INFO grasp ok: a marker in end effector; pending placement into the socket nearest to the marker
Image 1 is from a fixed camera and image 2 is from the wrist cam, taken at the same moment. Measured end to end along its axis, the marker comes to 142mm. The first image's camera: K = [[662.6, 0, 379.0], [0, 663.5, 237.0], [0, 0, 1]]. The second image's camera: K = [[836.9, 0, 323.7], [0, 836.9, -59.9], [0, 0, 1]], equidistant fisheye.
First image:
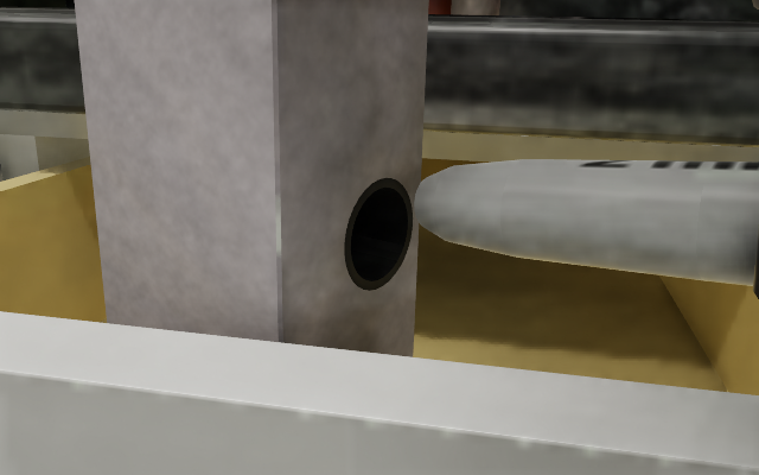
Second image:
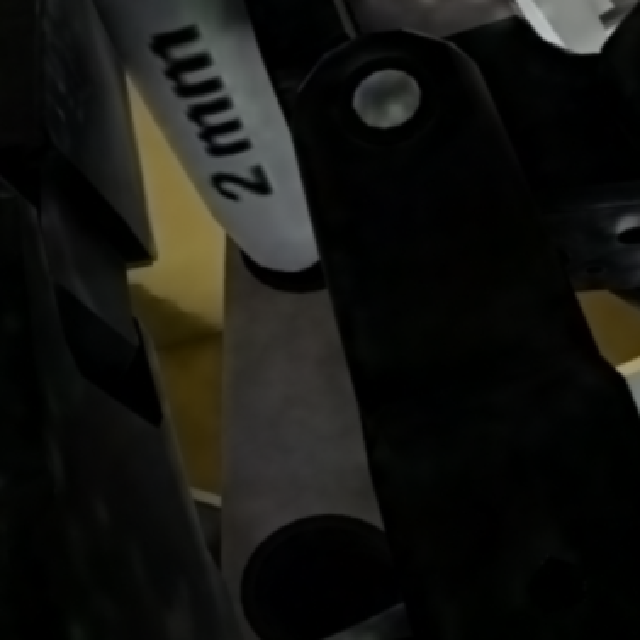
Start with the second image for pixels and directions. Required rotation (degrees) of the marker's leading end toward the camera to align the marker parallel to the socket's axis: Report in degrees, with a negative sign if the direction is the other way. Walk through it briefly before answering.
Leading end at (295, 245)
50 mm back along its center line: (206, 66)
If it were straight, that would be at (208, 36)
The difference has a component of 26.0 px toward the camera
At about 5.26 px/mm, that's 26.0 / 5.26 = 4.9 mm
Its back end leans asin(4.9 / 50) = 6° that way, so its leading end points away from the camera
So: 6
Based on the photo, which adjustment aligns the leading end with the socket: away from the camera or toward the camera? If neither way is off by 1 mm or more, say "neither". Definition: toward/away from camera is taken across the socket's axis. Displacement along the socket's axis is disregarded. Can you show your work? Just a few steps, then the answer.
The second image: leading end at (295, 245), socket at (306, 236)
The first image: leading end at (426, 202), socket at (380, 234)
Let g be the gap along the axis, d the offset away from the second image's camera, and s the offset to the right in the second image
s ≈ -2.4 mm
In the second image it looks -0.8 mm out along the axis: 0.57 g + 0.82 d + 0.01 s = -0.8
In the first image it looks 7.6 mm out along the axis: 0.84 g + 0.32 d - 0.44 s = 7.6
Solving: g = 11.1 mm, d = -8.7 mm
So: Away
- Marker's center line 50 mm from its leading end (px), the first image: (697, 219)
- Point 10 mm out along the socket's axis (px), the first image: (420, 243)
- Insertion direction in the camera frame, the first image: [-0.82, -0.19, 0.54]
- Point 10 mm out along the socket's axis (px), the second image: (294, 206)
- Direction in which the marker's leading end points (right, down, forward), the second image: [0.19, 0.72, 0.67]
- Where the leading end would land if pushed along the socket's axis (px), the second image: (309, 276)
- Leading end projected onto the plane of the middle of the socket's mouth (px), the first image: (381, 193)
